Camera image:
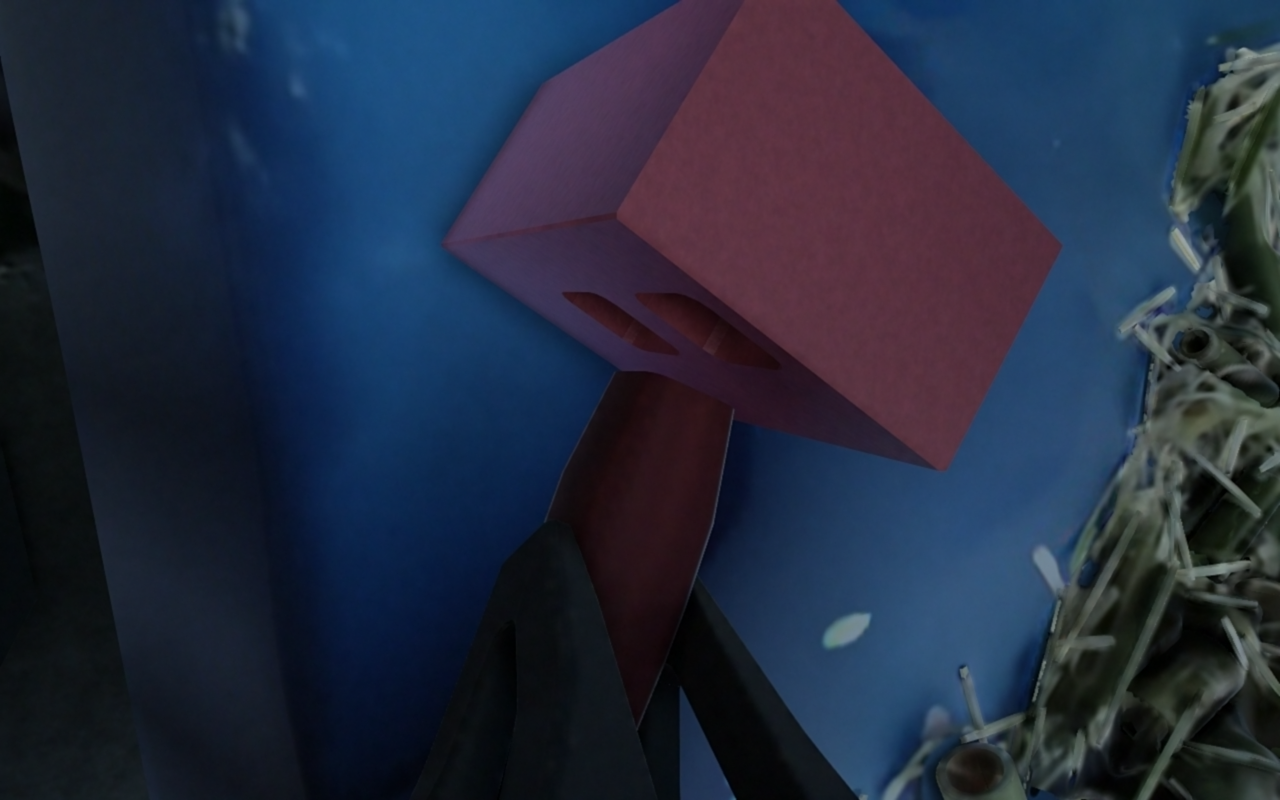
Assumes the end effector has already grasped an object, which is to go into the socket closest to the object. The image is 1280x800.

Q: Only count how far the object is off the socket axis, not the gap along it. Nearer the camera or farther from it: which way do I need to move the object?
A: Farther from it.
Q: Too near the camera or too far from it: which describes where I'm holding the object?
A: Too near the camera.
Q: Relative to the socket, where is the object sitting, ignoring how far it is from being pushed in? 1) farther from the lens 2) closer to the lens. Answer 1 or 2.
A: 2
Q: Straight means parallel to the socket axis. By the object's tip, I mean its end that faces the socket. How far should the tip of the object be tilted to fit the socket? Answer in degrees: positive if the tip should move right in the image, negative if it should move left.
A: +11°
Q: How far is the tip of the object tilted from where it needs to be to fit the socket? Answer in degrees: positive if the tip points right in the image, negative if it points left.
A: -11°
